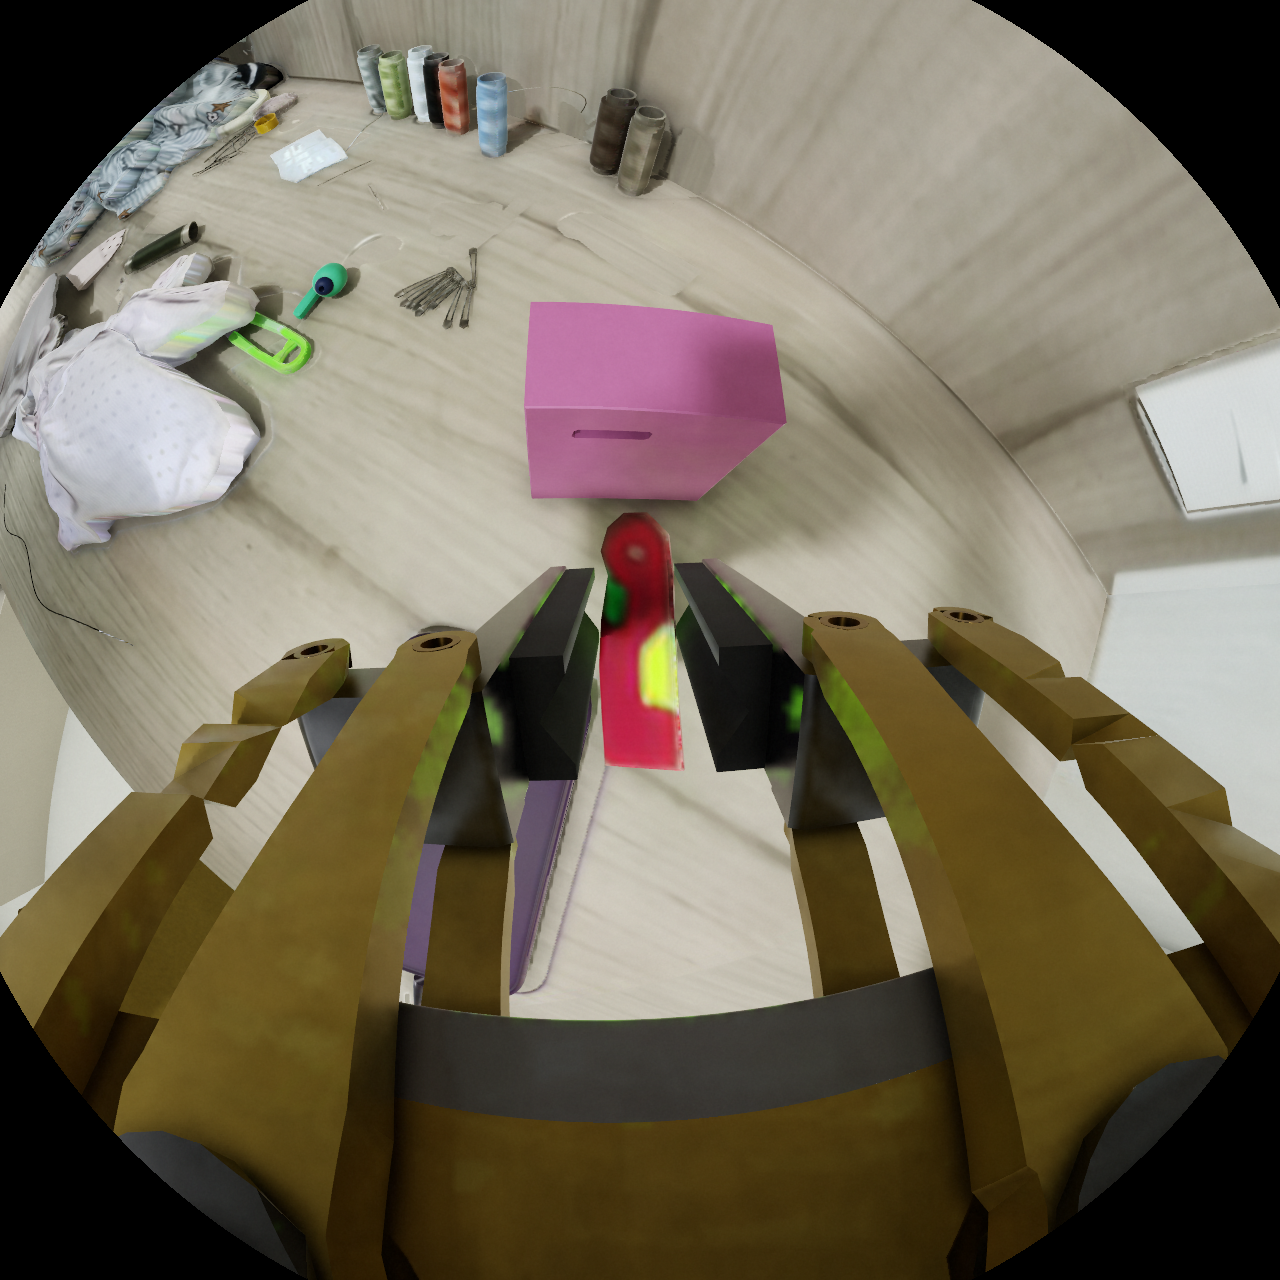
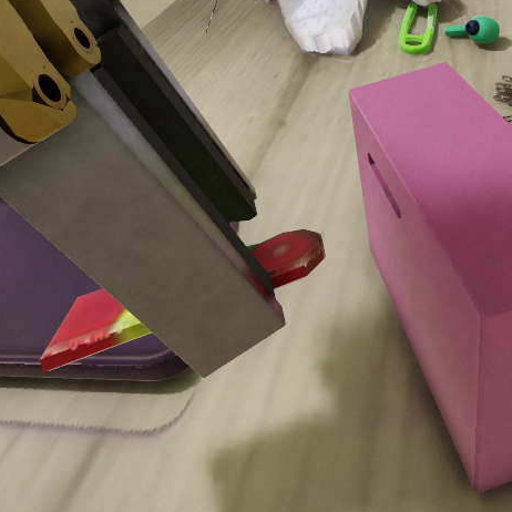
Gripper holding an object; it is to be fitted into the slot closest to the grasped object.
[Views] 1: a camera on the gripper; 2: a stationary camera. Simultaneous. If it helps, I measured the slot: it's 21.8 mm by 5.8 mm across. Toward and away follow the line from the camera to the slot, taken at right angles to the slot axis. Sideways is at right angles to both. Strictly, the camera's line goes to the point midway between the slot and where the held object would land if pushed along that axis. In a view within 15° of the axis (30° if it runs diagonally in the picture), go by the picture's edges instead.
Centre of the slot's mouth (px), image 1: [611, 434]
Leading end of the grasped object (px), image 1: [634, 512]
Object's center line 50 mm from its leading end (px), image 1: [642, 693]
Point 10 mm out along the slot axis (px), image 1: [612, 468]
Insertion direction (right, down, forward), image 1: [-0.03, -1.00, -0.01]
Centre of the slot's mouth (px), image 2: [383, 184]
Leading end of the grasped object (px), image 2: [324, 243]
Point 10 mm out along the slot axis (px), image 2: [349, 194]
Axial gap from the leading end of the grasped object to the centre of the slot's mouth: 21 mm
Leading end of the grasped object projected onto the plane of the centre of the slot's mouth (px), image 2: [395, 221]
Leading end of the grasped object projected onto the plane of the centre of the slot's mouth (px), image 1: [632, 444]
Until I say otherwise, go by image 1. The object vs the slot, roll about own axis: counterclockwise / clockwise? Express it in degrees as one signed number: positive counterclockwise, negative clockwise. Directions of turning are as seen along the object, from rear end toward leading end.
30
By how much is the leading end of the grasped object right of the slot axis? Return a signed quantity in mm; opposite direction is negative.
6
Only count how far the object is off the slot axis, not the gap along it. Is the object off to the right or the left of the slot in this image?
The right
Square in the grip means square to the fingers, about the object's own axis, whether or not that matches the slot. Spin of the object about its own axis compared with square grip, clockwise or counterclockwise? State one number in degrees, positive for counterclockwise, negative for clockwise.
20
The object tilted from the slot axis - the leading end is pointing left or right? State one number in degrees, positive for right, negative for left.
-1
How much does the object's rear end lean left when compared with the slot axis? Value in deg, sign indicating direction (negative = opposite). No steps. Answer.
-1
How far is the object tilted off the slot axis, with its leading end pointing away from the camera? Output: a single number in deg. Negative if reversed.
-1
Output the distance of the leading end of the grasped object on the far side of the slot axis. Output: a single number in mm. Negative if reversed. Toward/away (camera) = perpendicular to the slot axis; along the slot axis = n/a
8
